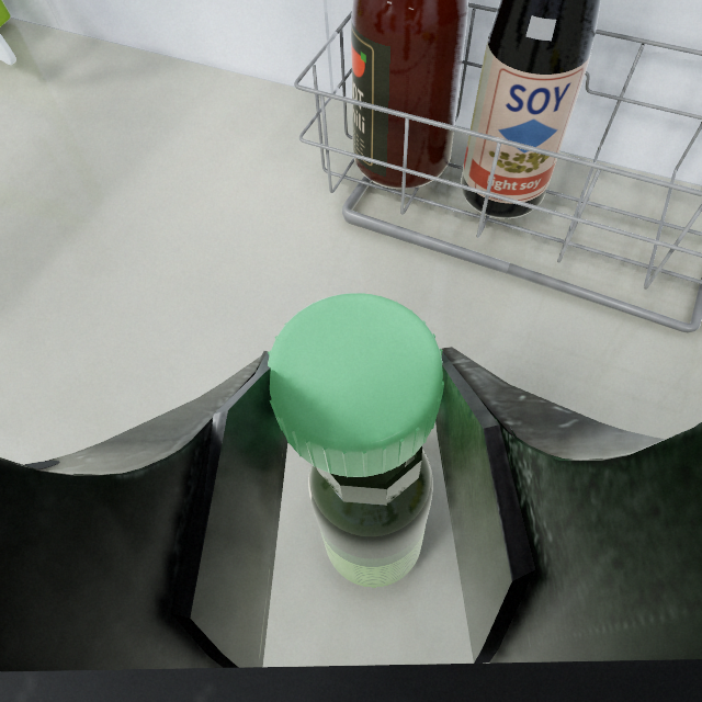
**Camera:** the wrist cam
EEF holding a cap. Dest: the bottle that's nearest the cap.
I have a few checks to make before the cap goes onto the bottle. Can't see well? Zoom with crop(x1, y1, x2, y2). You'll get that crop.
crop(230, 280, 550, 600)
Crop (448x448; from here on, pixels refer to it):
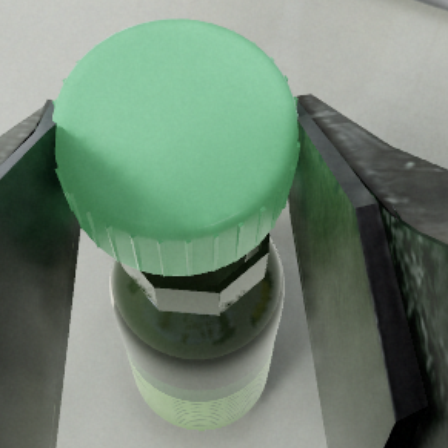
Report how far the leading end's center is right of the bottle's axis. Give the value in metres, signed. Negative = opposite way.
-0.0023
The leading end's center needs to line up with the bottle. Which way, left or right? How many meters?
0.0023 m right
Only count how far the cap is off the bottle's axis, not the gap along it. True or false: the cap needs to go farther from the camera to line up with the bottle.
True
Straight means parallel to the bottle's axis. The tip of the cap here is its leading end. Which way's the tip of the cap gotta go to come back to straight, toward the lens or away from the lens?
Toward
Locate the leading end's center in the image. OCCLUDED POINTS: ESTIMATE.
(177, 167)
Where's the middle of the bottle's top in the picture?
(193, 215)
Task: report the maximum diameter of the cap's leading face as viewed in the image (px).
227
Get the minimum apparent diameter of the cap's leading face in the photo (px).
206
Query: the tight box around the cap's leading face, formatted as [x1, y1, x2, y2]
[64, 71, 291, 278]
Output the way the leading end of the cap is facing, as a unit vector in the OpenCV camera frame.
[0.04, 0.48, 0.87]
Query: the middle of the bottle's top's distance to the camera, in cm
15.5 cm
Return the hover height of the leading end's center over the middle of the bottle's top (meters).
0.0255
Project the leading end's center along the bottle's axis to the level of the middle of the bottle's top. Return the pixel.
(182, 226)
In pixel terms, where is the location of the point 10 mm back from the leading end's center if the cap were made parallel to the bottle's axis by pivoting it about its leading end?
(175, 139)
